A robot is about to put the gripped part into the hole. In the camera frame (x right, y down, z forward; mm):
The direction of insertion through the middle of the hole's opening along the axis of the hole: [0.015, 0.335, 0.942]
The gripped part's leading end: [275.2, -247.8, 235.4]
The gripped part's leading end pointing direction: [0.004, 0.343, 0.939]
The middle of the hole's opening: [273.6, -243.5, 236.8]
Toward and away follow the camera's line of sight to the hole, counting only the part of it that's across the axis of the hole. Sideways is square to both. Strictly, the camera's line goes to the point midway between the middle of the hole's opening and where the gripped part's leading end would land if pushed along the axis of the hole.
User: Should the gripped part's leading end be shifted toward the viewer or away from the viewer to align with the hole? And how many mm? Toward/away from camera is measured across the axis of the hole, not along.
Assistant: 3.7 mm toward
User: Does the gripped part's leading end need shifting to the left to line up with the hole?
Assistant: no
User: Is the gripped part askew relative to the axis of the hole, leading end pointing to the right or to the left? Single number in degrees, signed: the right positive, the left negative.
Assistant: -0.1
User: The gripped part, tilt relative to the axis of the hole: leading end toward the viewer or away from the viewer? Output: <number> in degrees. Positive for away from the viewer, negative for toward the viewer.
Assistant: -0.7
